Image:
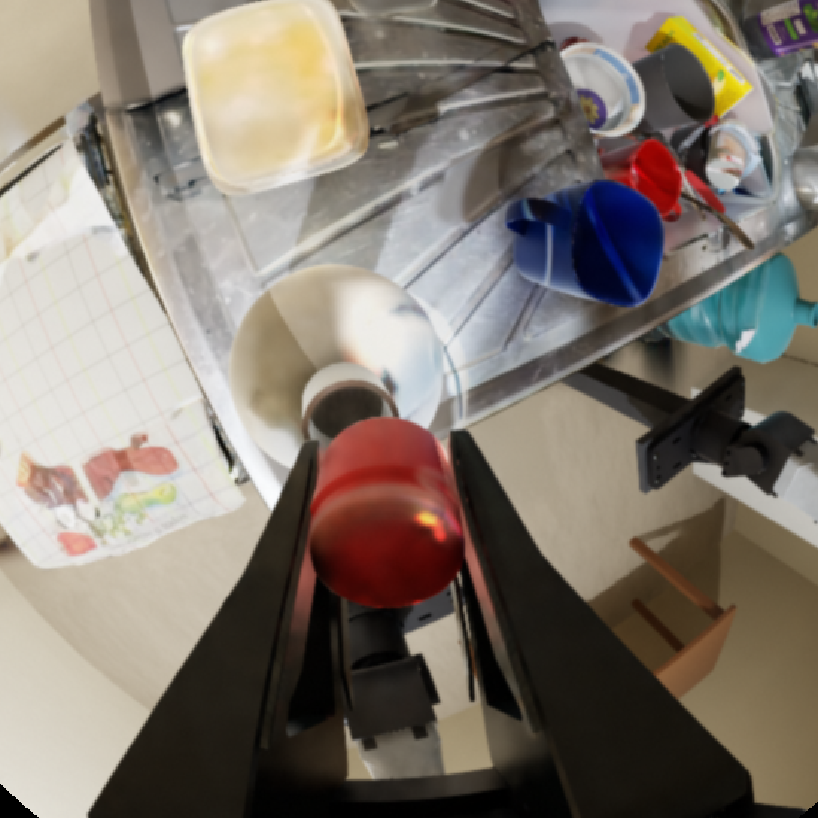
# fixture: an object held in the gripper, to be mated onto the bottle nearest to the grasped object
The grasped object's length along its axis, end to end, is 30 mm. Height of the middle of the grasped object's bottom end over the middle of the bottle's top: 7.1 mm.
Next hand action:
Tilt the object's back end 10° right, pivoting on its leading end. Move the object 4 mm left and 10 mm to the near side. Then guide it straight on.

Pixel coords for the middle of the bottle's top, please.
(351, 427)

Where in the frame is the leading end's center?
(385, 472)

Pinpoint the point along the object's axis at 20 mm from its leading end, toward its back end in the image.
(387, 527)

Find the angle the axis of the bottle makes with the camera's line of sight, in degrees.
24°

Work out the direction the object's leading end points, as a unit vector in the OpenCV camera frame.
[-0.08, -0.24, 0.97]

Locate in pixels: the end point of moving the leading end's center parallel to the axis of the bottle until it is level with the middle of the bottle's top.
(380, 457)

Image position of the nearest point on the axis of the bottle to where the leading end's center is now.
(355, 440)
